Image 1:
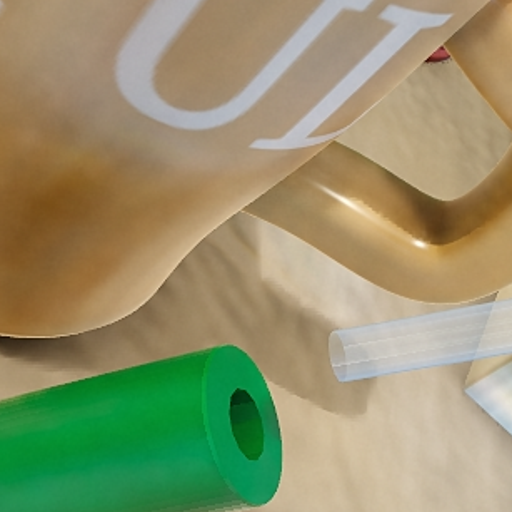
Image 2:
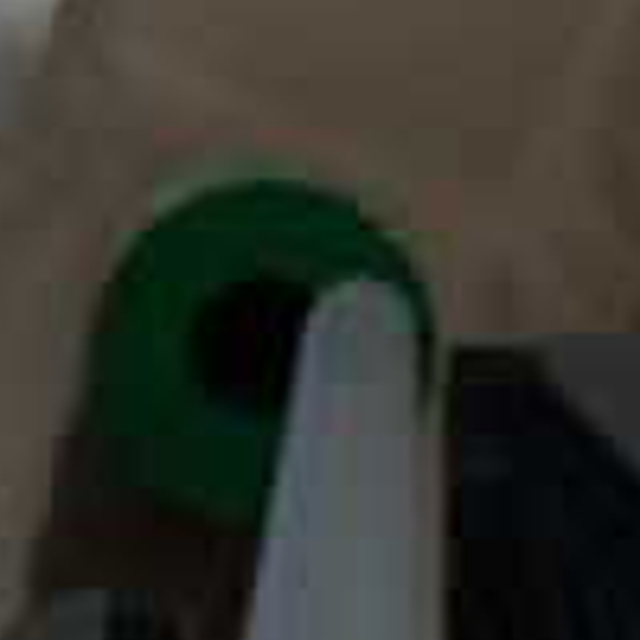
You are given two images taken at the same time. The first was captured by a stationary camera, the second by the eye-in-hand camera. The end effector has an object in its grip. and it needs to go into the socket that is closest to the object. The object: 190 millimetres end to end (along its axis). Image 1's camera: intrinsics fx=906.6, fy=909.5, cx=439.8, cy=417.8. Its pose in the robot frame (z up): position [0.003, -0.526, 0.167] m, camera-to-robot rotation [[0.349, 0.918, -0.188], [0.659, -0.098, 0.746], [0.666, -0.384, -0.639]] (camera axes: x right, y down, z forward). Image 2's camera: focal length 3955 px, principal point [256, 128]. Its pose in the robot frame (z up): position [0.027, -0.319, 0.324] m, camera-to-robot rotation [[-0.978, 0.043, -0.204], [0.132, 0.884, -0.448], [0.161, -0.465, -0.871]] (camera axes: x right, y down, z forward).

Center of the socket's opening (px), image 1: [247, 424]
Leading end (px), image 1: [337, 356]
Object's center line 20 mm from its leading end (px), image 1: [464, 334]
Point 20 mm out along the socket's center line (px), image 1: [364, 398]
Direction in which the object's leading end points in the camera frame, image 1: [-0.97, 0.15, 0.21]
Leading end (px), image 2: [360, 331]
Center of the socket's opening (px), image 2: [264, 353]
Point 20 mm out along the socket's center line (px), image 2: [271, 381]
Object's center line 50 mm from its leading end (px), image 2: [354, 424]
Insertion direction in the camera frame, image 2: [-0.02, -0.04, 1.00]
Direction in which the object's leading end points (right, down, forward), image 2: [0.03, -0.06, 1.00]
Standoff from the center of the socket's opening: 18 mm
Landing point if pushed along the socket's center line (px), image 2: [349, 309]
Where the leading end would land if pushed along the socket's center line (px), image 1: [232, 381]
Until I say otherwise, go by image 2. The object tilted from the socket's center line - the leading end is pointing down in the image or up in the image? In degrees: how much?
Up, 1°
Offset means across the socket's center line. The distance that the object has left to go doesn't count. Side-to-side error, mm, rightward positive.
6 mm
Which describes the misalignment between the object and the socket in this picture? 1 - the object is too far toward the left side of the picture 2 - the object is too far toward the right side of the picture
2
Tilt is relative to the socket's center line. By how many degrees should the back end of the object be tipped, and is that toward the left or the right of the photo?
3°, toward the right.
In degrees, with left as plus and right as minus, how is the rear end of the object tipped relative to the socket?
+3°
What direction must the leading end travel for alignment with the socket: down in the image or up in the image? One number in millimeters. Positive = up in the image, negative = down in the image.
-3
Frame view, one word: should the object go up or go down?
down
